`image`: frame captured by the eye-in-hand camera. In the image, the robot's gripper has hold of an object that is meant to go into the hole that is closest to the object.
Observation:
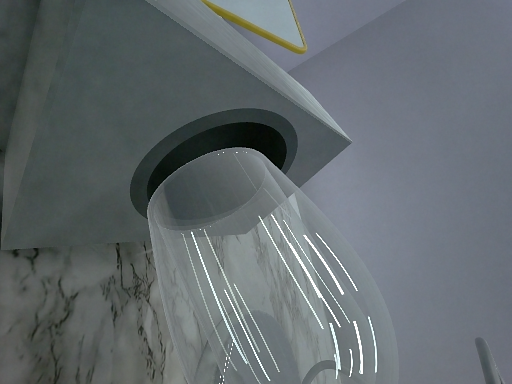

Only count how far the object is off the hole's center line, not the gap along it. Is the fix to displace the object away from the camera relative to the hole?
Yes
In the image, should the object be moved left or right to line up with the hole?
Right
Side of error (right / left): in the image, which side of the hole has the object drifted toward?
Left
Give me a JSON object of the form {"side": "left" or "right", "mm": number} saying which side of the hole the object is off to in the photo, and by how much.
{"side": "left", "mm": 7.0}
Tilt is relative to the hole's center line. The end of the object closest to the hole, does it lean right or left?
It leans left.
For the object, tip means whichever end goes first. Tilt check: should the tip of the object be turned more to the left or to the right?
right
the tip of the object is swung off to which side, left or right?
left
